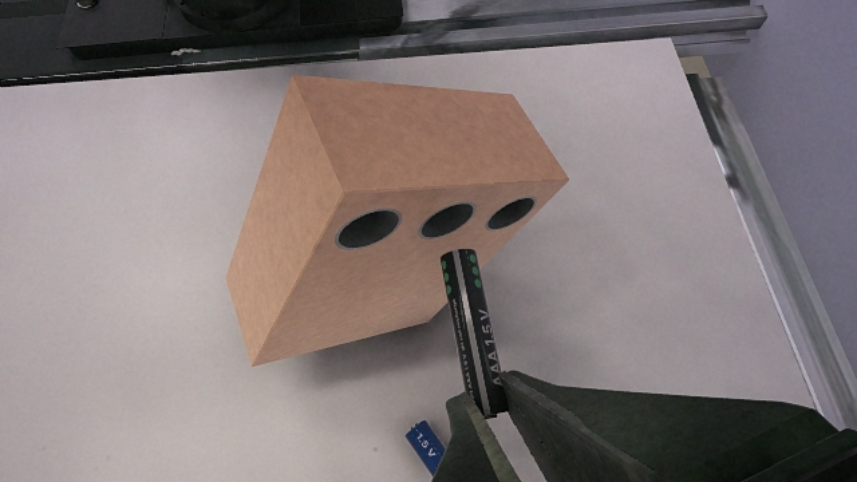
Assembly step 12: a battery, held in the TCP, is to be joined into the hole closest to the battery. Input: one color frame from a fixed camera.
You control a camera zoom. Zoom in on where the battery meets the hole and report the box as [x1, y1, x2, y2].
[360, 170, 580, 390]
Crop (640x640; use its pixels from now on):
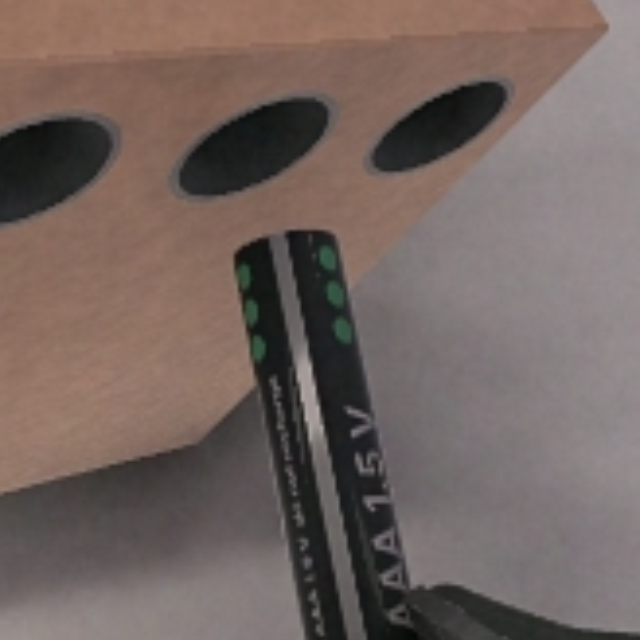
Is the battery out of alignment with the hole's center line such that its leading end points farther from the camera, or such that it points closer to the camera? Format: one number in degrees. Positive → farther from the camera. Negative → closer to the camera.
-3
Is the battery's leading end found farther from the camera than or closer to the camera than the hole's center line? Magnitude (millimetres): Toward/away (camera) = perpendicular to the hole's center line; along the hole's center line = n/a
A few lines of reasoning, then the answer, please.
Leading end at [284, 243], hole at [254, 149]
Gap along the axis ≈ 9.2 mm
Pushed straight in, it lands at [244, 165]
Its miss has a component of 9.9 px farther from the camera
Scale that way ≈ 4.19 px/mm
Offset = 9.9 / 4.19 = 2.4 mm
Answer: farther, 2.4 mm
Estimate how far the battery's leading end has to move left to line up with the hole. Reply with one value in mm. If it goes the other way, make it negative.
-1.7
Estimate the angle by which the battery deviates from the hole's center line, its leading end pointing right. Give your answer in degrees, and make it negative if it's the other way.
15
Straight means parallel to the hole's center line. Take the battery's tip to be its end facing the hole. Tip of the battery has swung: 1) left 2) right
2
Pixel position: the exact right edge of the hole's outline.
[328, 110]
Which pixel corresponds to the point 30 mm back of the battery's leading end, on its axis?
[346, 558]
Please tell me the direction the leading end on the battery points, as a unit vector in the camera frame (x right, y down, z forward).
[-0.17, -0.93, 0.32]
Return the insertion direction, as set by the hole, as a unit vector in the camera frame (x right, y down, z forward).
[-0.41, -0.82, 0.40]
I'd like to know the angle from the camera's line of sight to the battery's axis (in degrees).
73°
